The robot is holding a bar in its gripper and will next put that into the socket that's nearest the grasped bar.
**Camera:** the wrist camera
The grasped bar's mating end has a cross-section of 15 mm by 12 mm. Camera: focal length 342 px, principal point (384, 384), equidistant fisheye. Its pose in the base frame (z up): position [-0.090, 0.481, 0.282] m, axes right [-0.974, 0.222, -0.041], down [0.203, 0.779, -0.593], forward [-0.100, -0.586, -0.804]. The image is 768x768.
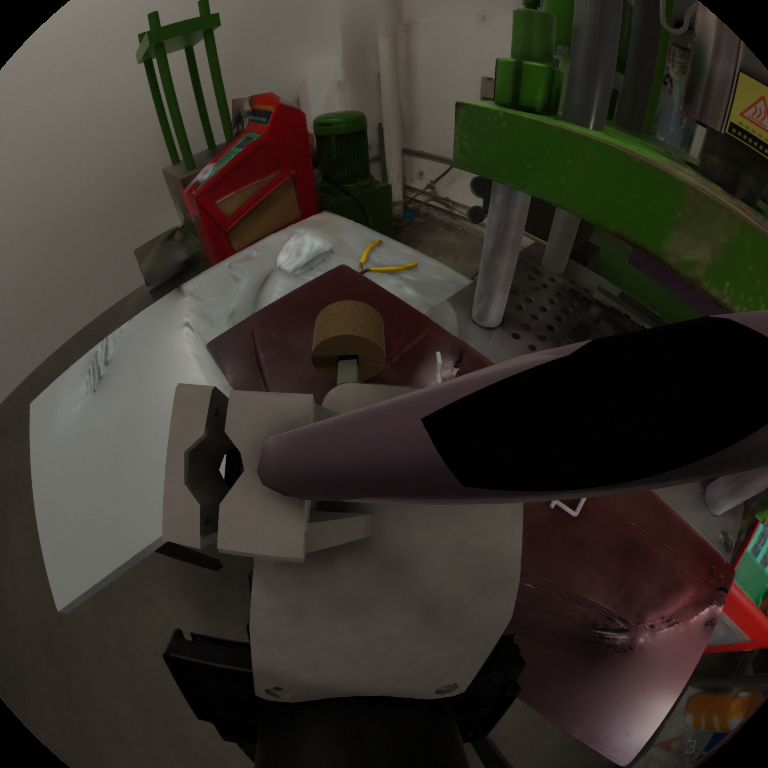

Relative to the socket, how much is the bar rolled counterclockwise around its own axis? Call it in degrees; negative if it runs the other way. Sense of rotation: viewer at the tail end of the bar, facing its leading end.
2
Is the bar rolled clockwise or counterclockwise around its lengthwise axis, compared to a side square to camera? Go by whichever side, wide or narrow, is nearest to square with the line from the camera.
Counterclockwise
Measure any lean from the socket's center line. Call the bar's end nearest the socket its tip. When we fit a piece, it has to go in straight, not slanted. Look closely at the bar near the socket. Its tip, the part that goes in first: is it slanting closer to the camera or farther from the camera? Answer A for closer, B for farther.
B
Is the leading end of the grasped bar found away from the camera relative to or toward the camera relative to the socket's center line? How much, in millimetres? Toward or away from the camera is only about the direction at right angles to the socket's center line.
0 mm
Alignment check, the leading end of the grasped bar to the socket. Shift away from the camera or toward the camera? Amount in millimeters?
0 mm
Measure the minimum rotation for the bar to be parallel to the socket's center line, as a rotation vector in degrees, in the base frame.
[-14, 2, -1]
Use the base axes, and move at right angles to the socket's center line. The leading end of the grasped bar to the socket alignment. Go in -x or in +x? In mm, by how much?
0 mm
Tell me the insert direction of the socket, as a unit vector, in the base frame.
[-0.18, -0.98, 0.00]
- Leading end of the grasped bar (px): (348, 365)
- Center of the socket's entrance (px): (348, 360)
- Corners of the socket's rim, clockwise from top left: (337, 355), (357, 354), (359, 365), (339, 366)
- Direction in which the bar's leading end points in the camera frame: [-0.06, -0.64, 0.77]
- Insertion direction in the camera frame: [-0.04, -0.80, 0.59]
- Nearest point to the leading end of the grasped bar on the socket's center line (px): (348, 365)
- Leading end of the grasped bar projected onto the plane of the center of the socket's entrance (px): (348, 360)
